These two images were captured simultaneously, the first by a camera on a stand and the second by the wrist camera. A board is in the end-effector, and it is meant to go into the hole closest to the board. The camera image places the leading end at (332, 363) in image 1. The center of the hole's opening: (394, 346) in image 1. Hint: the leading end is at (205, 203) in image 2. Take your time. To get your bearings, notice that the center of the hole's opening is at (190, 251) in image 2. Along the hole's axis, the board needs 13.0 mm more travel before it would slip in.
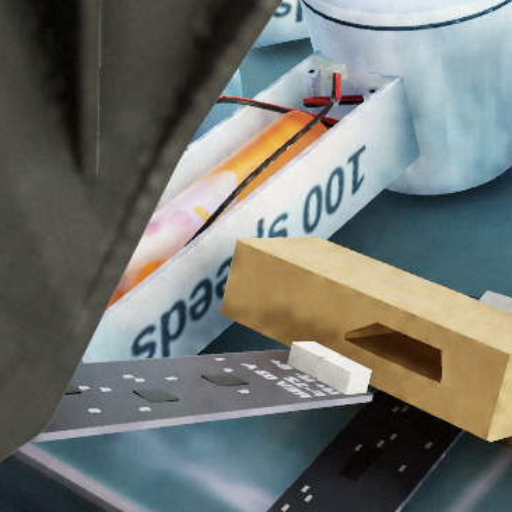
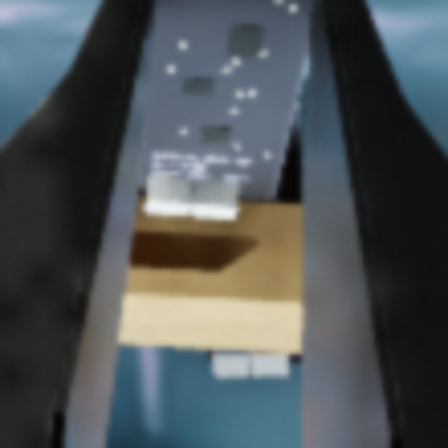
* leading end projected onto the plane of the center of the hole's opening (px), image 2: (208, 234)
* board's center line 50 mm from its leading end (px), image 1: (85, 383)
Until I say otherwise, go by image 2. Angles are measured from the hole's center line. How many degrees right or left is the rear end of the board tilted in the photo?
4° right.
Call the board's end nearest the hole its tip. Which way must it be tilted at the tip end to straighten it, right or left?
right
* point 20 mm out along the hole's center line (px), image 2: (185, 204)
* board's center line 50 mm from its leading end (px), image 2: (226, 66)
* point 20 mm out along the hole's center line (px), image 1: (322, 357)
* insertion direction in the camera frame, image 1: [0.62, 0.03, 0.79]
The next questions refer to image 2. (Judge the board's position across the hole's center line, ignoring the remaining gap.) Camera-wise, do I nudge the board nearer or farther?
nearer
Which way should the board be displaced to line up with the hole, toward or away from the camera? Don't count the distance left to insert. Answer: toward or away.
toward
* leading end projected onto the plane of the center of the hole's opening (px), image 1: (378, 356)
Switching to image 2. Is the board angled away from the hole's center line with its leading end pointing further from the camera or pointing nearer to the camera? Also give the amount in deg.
further, 1°
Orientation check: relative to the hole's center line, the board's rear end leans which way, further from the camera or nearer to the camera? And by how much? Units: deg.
nearer, 1°
